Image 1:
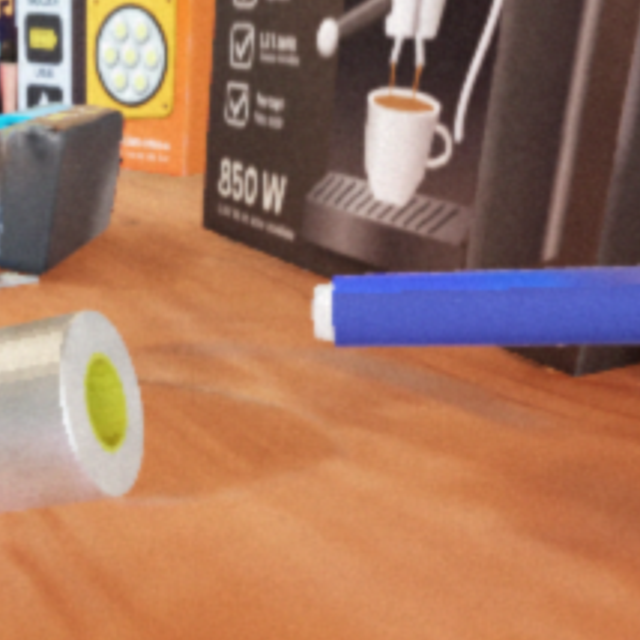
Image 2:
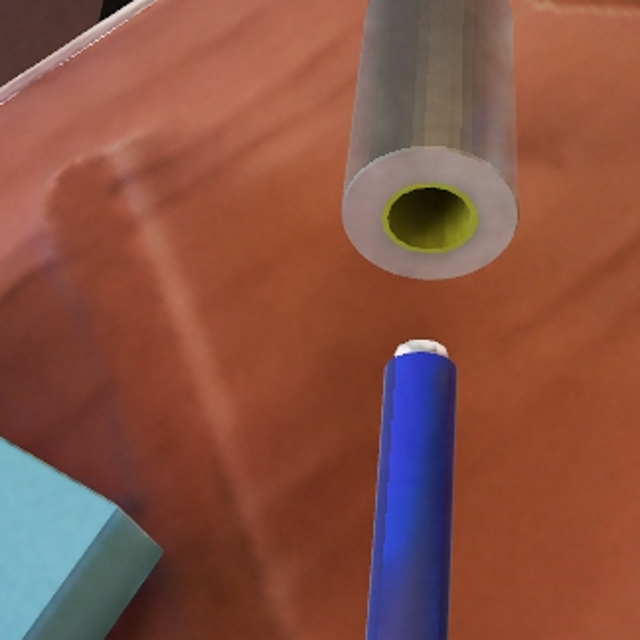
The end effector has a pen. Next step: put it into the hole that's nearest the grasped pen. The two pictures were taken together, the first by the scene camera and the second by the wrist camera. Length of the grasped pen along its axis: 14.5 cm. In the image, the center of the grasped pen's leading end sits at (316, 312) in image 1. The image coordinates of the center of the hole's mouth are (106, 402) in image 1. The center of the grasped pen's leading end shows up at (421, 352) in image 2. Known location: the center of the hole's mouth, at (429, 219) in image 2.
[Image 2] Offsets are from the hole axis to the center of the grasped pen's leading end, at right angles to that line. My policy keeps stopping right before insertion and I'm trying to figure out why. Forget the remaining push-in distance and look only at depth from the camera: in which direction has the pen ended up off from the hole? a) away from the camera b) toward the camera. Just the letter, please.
b
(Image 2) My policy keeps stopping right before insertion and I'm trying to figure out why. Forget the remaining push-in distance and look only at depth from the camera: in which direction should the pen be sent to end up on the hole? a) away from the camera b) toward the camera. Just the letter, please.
a
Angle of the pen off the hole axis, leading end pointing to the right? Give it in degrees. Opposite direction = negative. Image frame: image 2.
1
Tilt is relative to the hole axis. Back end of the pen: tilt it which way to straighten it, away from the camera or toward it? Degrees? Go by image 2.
Toward the camera, 10°
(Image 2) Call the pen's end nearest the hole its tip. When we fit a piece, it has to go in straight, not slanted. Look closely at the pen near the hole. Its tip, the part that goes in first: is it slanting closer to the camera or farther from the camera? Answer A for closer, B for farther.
A
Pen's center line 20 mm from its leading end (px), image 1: (474, 309)
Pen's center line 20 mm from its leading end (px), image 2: (413, 495)
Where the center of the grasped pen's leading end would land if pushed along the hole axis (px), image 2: (429, 181)
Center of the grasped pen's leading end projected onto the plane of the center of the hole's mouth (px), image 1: (91, 354)
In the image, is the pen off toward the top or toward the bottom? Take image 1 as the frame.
Top
